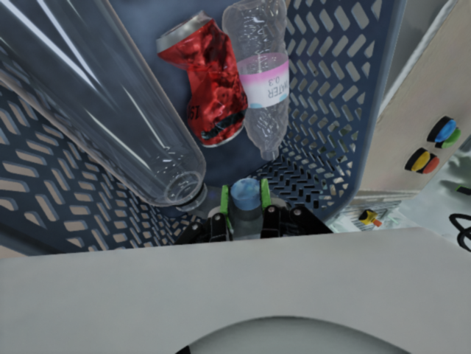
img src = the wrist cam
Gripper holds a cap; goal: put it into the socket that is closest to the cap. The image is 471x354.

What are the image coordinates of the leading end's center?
(248, 199)
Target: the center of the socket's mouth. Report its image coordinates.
(248, 207)
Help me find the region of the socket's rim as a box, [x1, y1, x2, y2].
[233, 196, 264, 221]
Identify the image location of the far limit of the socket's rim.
(245, 196)
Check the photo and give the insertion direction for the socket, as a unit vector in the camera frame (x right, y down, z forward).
[0.22, 0.72, 0.66]
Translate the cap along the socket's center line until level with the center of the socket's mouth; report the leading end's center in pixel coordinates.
(252, 211)
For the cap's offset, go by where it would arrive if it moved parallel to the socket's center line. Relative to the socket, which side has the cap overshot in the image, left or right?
Right
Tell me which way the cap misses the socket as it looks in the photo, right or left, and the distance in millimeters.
Right, 2 millimeters
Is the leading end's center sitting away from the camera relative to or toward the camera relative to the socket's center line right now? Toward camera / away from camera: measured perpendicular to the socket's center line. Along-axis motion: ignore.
toward
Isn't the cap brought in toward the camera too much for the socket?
Yes
